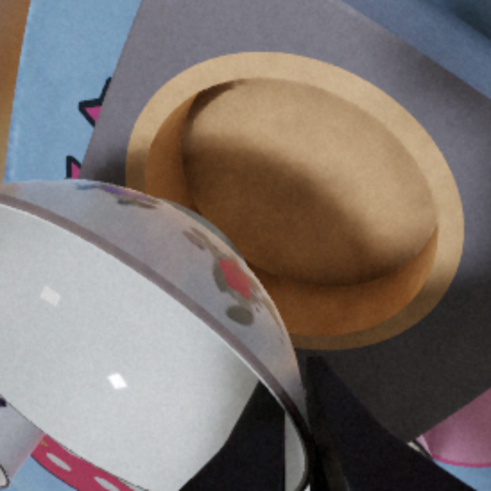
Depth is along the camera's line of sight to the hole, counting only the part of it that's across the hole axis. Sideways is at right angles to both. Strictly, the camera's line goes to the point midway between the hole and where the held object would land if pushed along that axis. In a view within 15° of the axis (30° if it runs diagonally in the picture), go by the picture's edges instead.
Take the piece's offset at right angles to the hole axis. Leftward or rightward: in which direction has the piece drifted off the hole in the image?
Leftward

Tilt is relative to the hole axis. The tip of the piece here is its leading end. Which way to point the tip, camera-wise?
Away from the camera.

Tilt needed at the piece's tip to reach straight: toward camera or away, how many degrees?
Away, 4.2°
